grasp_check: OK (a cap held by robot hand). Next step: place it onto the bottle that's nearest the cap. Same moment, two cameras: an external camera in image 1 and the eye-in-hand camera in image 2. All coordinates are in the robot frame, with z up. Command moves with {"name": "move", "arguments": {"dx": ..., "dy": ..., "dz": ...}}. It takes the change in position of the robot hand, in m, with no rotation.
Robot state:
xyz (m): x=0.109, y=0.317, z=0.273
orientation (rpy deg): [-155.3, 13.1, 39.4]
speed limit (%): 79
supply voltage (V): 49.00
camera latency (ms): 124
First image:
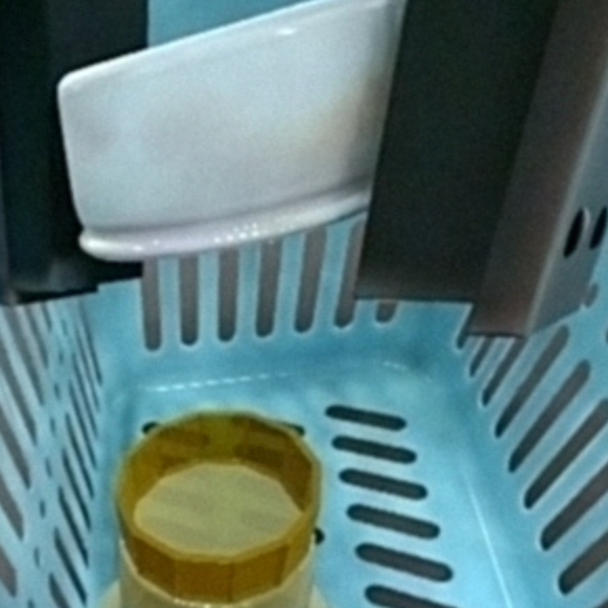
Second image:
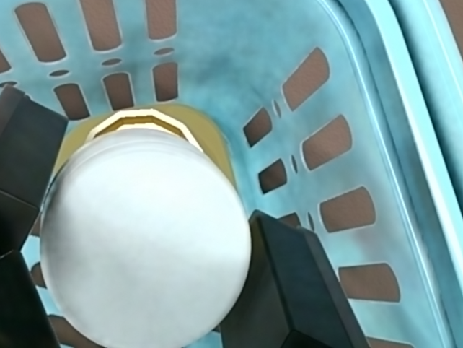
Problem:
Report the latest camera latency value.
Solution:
124 ms
